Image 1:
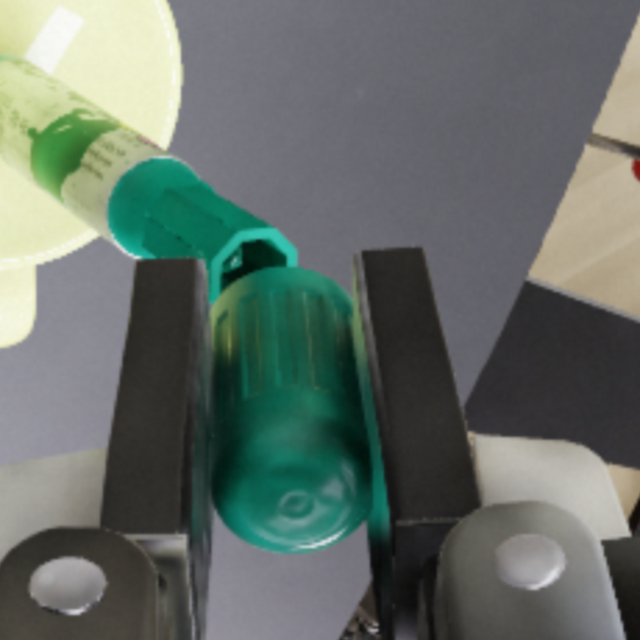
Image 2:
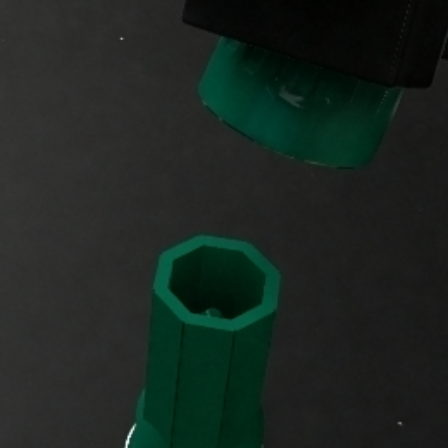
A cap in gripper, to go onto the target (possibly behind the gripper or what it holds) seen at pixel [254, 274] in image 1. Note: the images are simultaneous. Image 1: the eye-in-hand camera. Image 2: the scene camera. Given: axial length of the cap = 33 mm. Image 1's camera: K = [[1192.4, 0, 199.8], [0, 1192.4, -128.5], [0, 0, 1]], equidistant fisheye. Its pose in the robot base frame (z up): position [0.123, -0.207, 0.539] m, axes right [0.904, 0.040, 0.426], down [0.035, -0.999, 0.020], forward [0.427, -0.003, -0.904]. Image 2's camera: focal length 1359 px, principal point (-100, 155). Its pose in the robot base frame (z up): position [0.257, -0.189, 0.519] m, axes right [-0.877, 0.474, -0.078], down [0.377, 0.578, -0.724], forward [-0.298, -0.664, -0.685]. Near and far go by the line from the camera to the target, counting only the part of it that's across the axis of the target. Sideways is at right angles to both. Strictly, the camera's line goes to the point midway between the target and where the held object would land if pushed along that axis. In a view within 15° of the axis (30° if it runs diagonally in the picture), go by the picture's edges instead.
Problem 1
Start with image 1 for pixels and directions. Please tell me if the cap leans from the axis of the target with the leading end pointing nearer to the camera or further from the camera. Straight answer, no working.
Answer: Further
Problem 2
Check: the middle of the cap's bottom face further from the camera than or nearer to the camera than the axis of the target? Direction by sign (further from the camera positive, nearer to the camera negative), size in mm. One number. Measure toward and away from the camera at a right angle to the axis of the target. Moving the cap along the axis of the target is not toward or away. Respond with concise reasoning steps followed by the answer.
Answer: Image 1: leading end at (283, 333), target at (254, 274)
Image 2: leading end at (283, 123), target at (217, 281)
Let g be the gap along the axis, d the offset away from image 1's camera, and s the offset downward in image 1
s ≈ 3.9 mm
In image 1 it looks 6.5 mm out along the axis: 0.56 g + 0.83 d - 0.02 s = 6.5
In image 2 it looks 15.5 mm out along the axis: 0.66 g - 0.07 d + 0.74 s = 15.5
Solving: g = 18.6 mm, d = -4.6 mm
Answer: -4.6
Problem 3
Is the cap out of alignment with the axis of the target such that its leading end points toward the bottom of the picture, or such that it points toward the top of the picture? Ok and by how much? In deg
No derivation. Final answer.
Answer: Up, 20°
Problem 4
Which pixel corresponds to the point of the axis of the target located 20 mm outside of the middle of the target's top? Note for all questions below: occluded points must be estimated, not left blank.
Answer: (337, 328)
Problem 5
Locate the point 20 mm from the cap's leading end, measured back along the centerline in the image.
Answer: (291, 425)
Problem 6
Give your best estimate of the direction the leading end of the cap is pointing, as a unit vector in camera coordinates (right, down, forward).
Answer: [0.03, -0.08, 1.00]
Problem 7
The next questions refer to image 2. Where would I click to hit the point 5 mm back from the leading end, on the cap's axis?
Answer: (305, 75)
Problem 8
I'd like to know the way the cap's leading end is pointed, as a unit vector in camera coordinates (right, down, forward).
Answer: [-0.29, 0.86, 0.43]
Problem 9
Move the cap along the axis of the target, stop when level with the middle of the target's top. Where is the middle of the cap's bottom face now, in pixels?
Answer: (263, 256)
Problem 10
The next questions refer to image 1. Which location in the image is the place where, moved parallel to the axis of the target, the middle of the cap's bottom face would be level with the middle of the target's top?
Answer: (210, 281)
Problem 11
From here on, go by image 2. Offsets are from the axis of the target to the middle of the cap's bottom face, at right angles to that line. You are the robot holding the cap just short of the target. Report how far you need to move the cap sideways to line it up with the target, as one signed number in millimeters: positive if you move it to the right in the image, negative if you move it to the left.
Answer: -4.1 mm
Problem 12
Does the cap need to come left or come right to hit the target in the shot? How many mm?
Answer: Left, 4.1 mm
